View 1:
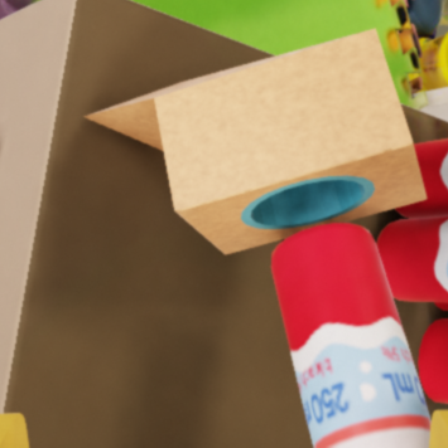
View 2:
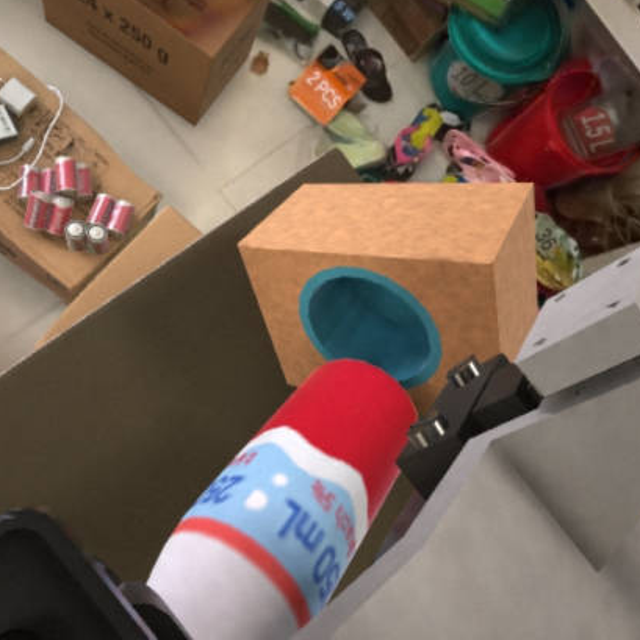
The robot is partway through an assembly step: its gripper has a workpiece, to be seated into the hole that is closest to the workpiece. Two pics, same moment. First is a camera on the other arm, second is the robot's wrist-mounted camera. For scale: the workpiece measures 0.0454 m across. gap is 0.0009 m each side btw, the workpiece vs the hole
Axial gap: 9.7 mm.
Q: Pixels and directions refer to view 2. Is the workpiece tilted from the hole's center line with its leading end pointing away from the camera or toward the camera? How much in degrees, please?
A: away, 8°
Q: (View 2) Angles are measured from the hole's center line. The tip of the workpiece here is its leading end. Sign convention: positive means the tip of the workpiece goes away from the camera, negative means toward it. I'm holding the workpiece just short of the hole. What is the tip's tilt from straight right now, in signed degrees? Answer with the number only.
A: 8
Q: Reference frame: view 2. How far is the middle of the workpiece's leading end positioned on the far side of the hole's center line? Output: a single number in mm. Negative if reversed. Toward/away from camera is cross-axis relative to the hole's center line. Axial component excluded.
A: +25.2
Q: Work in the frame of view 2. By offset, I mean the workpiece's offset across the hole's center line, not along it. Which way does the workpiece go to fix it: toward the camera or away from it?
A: Toward the camera, 25.2 mm.
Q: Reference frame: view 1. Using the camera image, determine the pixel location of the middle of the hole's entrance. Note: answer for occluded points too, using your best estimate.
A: (307, 204)
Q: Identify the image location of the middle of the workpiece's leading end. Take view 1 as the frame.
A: (320, 245)
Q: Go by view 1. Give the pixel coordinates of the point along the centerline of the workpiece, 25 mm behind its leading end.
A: (335, 298)
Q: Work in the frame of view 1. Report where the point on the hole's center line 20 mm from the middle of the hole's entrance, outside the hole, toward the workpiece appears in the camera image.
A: (319, 250)
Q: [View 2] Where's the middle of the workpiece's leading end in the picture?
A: (364, 406)
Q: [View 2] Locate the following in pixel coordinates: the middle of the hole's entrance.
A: (366, 331)
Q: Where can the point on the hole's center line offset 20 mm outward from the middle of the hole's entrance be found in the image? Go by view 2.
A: (341, 368)
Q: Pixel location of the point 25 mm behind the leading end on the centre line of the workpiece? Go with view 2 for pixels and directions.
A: (333, 448)
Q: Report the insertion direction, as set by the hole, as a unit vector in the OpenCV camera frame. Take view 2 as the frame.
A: [0.48, -0.58, 0.65]
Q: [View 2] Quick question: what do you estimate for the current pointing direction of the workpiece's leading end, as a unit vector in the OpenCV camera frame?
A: [0.49, -0.45, 0.74]
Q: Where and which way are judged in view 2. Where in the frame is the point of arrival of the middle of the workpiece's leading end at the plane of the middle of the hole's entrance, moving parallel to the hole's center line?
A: (374, 388)
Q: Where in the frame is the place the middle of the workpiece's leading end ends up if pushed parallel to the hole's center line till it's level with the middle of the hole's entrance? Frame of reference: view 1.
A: (314, 224)
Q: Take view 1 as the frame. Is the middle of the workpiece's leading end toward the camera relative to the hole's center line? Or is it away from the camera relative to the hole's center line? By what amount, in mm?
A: away, 28.7 mm
